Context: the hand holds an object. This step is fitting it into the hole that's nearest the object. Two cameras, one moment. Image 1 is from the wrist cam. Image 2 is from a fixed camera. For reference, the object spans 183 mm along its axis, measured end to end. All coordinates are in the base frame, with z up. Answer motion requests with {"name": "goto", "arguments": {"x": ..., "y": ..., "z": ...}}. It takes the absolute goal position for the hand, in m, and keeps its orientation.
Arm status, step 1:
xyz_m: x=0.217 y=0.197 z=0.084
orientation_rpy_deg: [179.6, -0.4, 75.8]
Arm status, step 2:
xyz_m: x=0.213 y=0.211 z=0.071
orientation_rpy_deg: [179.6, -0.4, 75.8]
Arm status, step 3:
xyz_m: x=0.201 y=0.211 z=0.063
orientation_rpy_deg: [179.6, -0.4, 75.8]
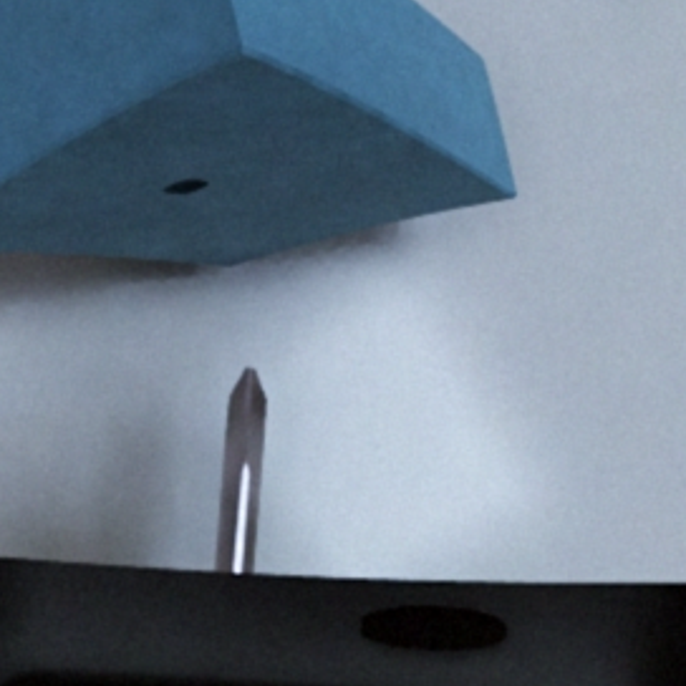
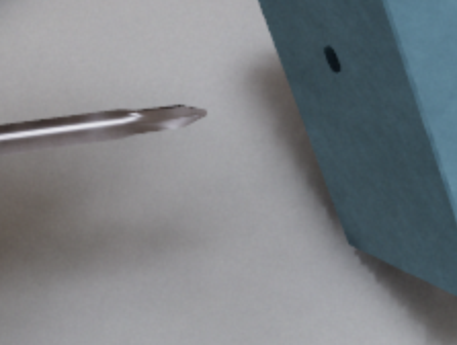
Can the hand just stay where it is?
{"name": "goto", "arguments": {"x": 0.201, "y": 0.211, "z": 0.063}}
